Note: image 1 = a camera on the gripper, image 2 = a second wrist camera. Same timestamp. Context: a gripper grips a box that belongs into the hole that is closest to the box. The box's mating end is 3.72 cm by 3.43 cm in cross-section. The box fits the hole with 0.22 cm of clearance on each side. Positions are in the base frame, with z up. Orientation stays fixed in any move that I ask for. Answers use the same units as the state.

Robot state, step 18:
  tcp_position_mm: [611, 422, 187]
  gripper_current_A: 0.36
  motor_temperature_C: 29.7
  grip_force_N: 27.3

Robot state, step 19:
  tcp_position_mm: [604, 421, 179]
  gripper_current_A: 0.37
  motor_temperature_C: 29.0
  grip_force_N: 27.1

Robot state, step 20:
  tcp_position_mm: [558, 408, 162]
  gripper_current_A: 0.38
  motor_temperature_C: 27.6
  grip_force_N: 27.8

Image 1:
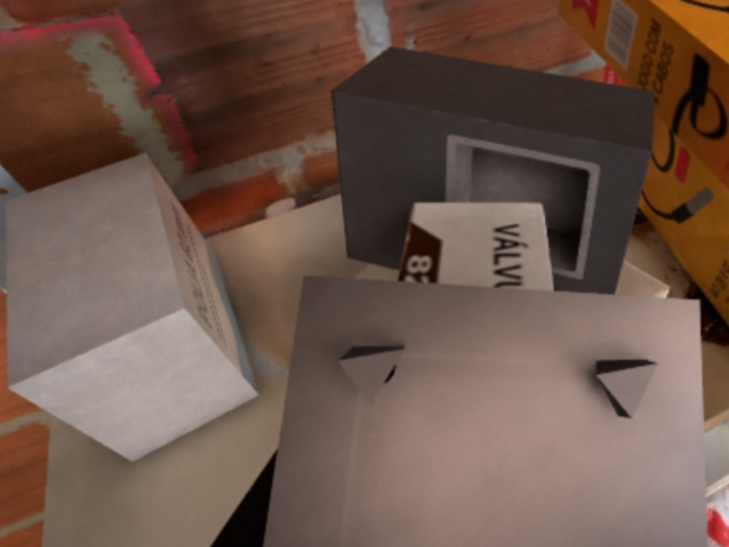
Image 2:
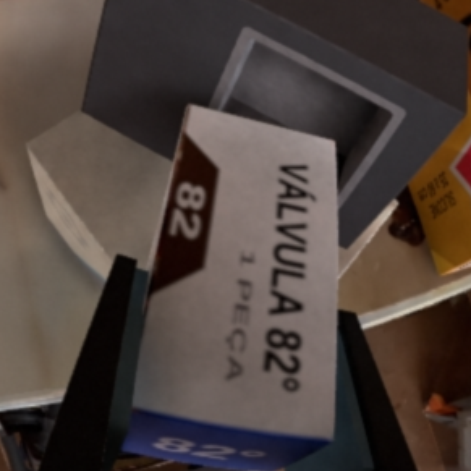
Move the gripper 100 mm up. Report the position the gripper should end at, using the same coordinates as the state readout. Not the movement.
[558, 408, 262]

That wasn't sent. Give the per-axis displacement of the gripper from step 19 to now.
[-46, -13, -17]
